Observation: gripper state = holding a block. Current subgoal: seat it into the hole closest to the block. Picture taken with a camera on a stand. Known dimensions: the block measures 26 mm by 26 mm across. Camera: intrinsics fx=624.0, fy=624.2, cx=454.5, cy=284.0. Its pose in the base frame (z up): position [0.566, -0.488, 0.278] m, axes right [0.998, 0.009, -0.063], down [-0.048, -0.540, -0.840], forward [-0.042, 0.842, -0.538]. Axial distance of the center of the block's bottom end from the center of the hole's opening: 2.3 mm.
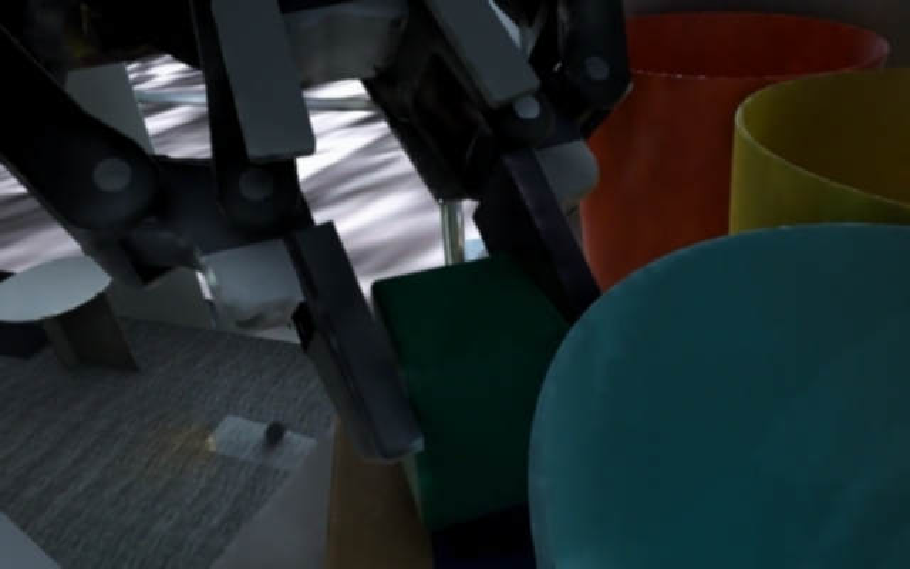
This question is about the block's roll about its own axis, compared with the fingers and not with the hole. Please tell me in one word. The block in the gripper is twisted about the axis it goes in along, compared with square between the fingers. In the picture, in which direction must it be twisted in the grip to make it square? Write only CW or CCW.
CCW
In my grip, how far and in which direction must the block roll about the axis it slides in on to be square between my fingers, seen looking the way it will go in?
10° counterclockwise
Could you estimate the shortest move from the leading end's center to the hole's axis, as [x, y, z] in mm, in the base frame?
[8.1, -4.7, 0.0]
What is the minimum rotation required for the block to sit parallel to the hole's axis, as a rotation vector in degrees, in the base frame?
[0, -1, 0]
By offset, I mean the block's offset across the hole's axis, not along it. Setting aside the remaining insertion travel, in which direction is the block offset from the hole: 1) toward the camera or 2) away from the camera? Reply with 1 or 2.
2
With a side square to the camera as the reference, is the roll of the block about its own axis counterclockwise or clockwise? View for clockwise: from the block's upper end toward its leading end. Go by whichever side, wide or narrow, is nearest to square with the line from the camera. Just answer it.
Counterclockwise
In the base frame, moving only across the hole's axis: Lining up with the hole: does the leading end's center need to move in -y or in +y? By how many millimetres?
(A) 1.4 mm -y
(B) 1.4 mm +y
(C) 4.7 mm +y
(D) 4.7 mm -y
D
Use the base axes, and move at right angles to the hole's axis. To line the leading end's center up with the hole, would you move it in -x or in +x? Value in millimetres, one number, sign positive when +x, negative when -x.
8.1
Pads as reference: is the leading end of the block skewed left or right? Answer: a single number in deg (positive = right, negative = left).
-2
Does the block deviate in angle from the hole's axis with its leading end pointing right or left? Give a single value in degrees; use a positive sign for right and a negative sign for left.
-1
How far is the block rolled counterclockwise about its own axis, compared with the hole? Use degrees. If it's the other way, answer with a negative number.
12
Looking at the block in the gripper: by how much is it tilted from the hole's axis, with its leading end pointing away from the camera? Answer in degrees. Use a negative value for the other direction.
0
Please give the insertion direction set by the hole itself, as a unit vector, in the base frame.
[0.00, 0.00, -1.00]
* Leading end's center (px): [472, 458]
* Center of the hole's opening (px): [517, 485]
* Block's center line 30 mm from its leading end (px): [465, 333]
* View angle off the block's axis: 41°
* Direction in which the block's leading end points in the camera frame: [0.05, 0.84, 0.54]
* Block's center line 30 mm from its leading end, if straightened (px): [464, 332]
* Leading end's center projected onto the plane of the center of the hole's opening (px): [473, 467]
